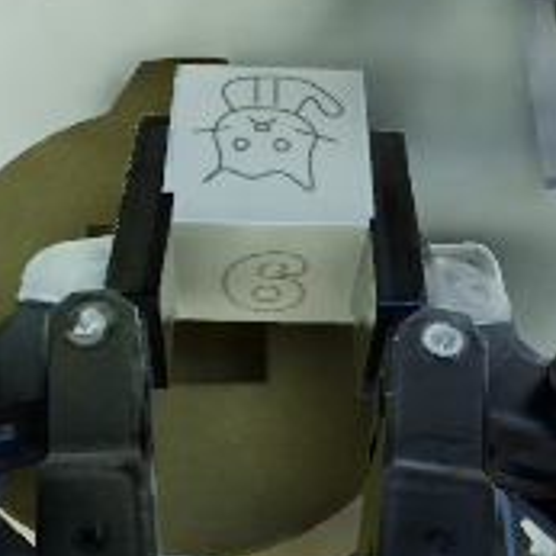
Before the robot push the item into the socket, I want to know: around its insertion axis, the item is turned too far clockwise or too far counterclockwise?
Too far clockwise
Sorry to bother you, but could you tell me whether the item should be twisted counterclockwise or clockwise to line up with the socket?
Counterclockwise
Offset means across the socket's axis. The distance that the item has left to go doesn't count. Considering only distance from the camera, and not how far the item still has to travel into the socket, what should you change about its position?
Move it closer to the camera
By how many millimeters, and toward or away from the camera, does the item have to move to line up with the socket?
1.9 mm toward the camera.
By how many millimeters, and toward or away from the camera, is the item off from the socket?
1.9 mm away from the camera.
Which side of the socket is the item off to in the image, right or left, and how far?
Right, 17.5 mm
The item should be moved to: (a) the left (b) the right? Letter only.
a
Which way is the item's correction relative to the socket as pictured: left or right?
Left
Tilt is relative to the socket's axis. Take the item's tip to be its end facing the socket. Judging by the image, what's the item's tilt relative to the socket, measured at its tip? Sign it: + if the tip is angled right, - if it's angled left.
-3°
